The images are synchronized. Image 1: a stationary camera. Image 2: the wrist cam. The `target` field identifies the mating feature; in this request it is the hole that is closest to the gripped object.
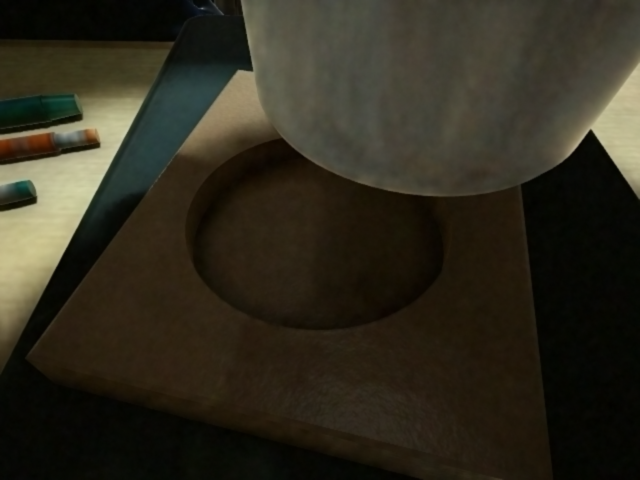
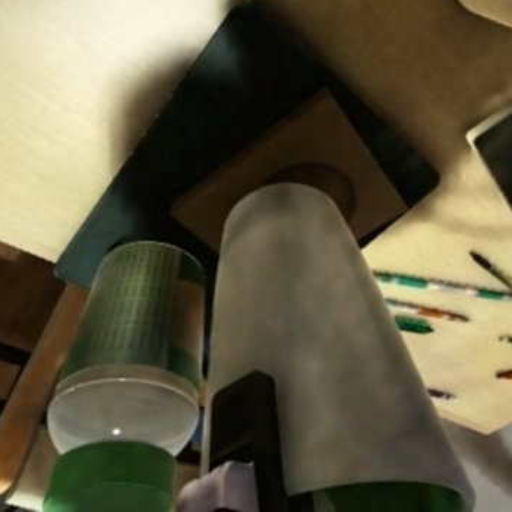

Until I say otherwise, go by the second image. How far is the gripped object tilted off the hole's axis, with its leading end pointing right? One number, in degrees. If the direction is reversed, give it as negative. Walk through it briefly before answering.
Leading end at (282, 230)
50 mm back along its center line: (294, 289)
If it were straight, that would be at (294, 290)
The difference has a component of 0.4 px left
At about 1.93 px/mm, that's 0.4 / 1.93 = 0.2 mm
Its tail end leans asin(0.2 / 50) = 0° that way
Answer: 0
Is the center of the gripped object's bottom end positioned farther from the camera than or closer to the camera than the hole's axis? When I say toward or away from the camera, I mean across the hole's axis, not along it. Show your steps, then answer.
The second image: leading end at (282, 230), hole at (304, 209)
The first image: leading end at (412, 96), hole at (318, 212)
Let g be the gap along the axis, d the offset away from the second image's camera, and s the offset to the right in the second image
s ≈ -17.3 mm
In the second image it looks 8.8 mm out along the axis: 0.61 g + 0.79 d + 0.04 s = 8.8
In the first image it looks 21.8 mm across the axis (right is positive): -0.79 d - 0.61 s = 21.8
Solving: g = 34.0 mm, d = -14.2 mm
Answer: closer
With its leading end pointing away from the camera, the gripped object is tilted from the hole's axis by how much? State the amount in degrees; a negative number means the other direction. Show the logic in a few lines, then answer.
If it were straight, the gripped object would be seen about 40° from end-on
It's seen about 39° from end-on
Its tail end leans 40 - 39 = 1° closer to the camera, so its leading end points farther from the camera
Answer: 1
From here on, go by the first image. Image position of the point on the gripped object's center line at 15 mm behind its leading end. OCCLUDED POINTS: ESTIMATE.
(426, 31)
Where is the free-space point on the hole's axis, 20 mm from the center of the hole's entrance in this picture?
(319, 157)
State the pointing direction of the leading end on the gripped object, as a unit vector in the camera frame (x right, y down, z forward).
[-0.03, 0.65, 0.76]
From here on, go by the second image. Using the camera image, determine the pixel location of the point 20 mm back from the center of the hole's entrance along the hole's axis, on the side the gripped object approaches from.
(309, 226)
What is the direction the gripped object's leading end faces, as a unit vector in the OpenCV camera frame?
[-0.10, -0.60, 0.80]
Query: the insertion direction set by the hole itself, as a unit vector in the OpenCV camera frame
[-0.11, -0.61, 0.79]
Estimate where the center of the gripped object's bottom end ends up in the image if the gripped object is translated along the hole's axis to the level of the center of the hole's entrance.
(276, 198)
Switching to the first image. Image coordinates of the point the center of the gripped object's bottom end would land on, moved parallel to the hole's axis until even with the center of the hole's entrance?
(392, 201)
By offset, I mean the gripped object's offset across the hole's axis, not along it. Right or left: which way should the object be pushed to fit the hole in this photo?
It should be pushed to the left.
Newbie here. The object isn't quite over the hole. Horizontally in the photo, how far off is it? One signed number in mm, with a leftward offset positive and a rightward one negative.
-21.1 mm
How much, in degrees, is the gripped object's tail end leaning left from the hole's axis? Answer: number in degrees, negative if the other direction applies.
-1
